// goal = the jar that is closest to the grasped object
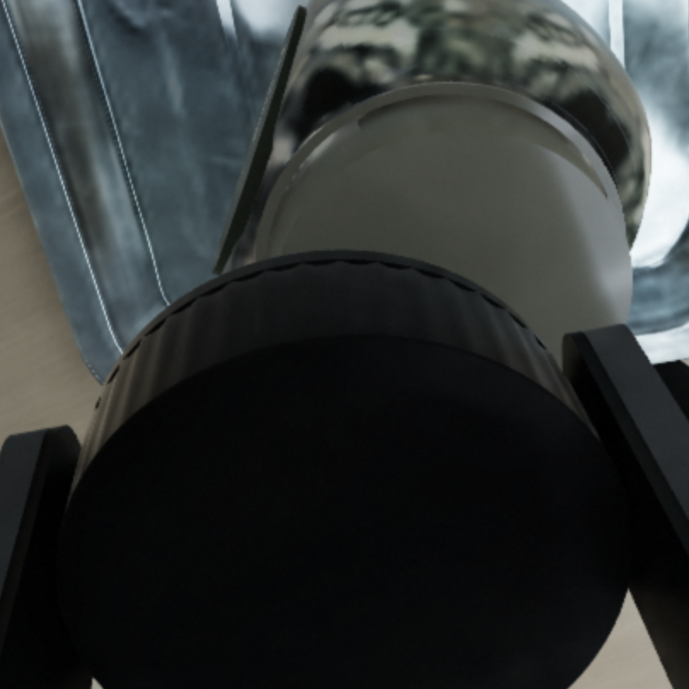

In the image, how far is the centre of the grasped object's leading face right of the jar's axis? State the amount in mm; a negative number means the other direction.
-20
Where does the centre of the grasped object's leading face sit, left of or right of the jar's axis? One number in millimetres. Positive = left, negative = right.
20
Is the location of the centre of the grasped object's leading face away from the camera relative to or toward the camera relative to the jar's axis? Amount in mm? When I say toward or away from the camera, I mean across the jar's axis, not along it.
Away, 8 mm
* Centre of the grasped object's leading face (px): [333, 470]
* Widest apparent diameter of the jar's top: 360 px
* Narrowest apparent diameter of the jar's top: 314 px
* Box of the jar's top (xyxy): [273, 130, 631, 450]
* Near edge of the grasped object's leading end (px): [291, 252]
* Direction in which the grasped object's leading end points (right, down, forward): [-0.04, -0.38, 0.92]
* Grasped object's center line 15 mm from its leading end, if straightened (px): [334, 557]
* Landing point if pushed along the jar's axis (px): [332, 364]
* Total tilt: 3°
